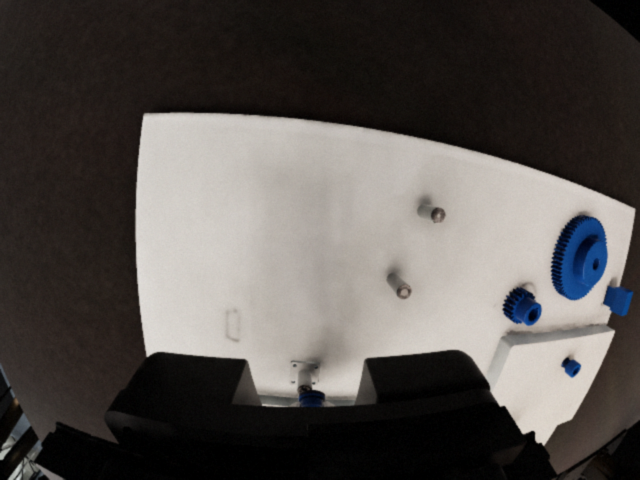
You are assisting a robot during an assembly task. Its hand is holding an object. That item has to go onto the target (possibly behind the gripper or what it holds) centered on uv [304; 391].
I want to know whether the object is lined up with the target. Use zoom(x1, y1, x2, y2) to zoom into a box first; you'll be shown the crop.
zoom(260, 340, 360, 440)
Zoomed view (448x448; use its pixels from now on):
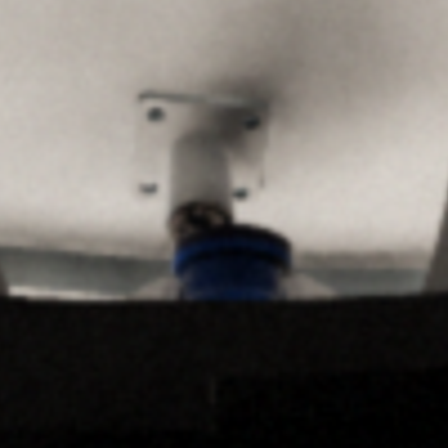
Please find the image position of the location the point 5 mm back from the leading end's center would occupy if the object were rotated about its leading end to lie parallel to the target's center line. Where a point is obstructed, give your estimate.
(234, 274)
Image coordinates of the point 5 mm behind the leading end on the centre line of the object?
(232, 283)
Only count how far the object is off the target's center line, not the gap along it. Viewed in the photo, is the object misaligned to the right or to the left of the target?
Right
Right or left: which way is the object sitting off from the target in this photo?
right
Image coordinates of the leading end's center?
(232, 247)
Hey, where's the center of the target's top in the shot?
(201, 228)
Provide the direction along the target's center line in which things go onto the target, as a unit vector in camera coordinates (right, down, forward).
[-0.06, -0.20, 0.98]
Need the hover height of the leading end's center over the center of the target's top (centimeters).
0.36
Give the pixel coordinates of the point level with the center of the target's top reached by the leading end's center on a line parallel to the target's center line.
(231, 228)
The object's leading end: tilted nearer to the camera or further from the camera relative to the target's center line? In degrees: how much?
22.9° nearer
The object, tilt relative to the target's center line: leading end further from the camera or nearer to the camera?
nearer
